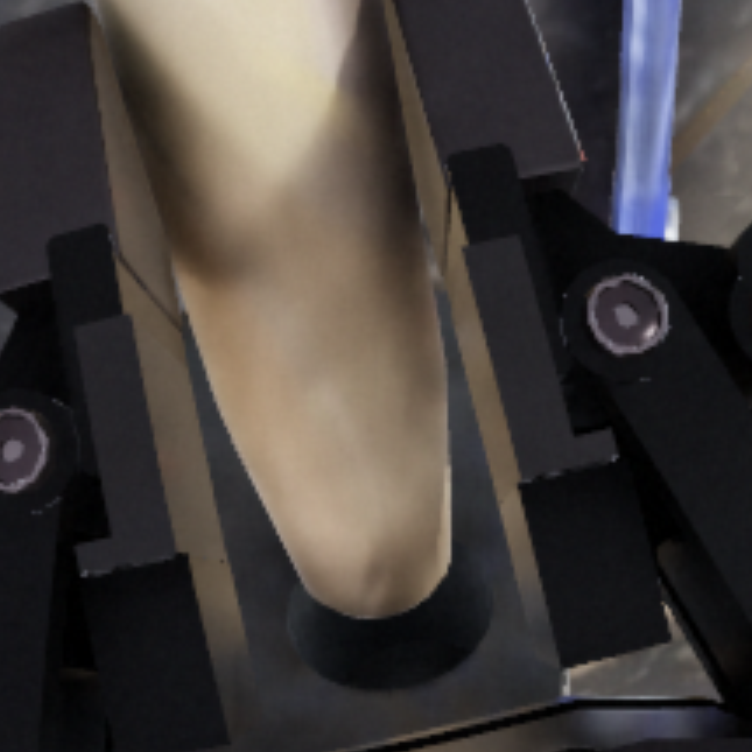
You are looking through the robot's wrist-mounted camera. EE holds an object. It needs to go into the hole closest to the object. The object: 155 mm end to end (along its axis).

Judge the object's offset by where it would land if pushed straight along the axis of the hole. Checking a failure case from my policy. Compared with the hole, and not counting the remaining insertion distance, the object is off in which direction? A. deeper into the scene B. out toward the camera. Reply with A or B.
A

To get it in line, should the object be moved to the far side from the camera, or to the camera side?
To the camera side, 2.2 mm.
